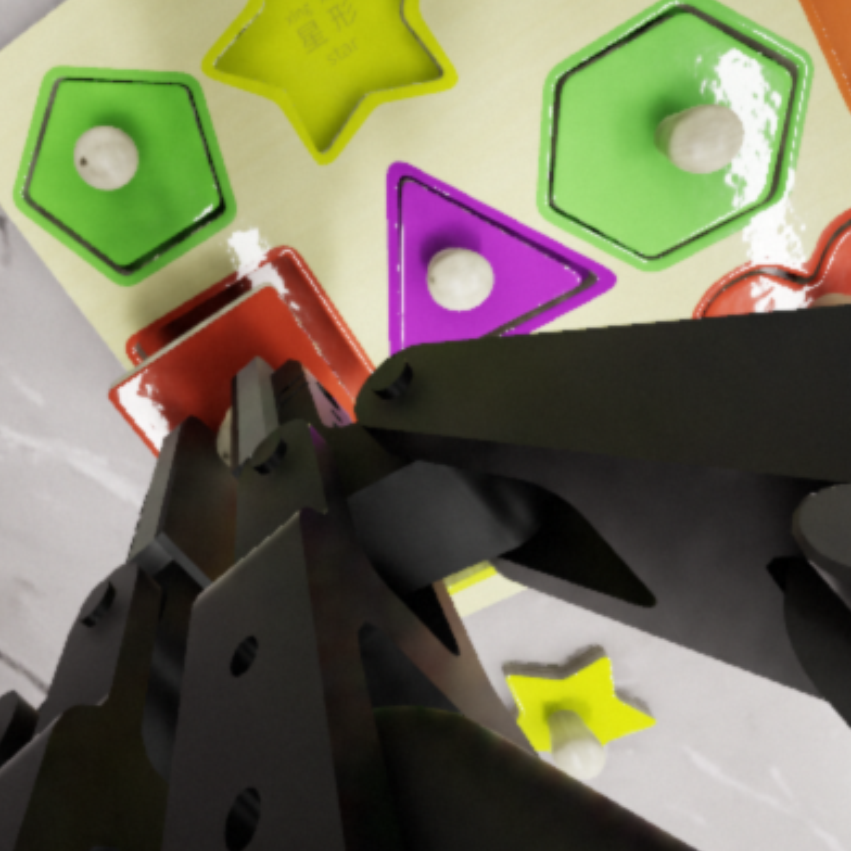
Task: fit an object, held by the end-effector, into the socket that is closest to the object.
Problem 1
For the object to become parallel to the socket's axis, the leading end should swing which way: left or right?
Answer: Right
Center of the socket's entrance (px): (258, 373)
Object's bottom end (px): (241, 403)

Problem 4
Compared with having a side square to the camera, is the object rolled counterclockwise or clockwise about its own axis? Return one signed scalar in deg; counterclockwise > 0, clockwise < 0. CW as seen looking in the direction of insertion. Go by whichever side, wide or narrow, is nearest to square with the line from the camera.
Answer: 25
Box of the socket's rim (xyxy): [129, 250, 387, 483]

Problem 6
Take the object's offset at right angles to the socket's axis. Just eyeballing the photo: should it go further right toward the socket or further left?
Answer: It should go further right.

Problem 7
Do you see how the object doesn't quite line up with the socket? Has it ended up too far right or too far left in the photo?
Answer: It's ended up too far left.
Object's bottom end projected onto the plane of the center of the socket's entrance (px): (244, 377)
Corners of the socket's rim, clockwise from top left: (129, 346), (286, 250), (387, 401), (233, 483)
